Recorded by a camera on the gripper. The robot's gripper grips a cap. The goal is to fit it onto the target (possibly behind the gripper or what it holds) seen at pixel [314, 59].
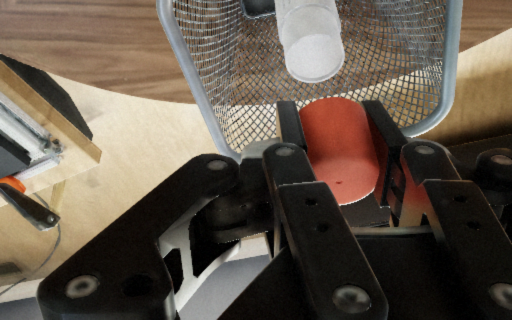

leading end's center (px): [329, 125]
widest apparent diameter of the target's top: 60 px
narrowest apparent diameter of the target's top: 48 px
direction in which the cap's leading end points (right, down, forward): [-0.02, -0.74, 0.67]
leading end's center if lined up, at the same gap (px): [325, 113]
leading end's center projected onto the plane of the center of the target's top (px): [318, 71]
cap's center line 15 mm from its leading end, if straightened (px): [335, 156]
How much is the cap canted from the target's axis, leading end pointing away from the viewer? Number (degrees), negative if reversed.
1
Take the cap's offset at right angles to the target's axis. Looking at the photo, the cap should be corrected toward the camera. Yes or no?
Yes
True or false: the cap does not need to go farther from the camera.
True
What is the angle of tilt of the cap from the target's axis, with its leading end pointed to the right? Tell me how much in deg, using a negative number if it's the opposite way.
1
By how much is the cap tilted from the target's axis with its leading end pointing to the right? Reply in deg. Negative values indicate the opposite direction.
1
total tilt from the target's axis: 1°
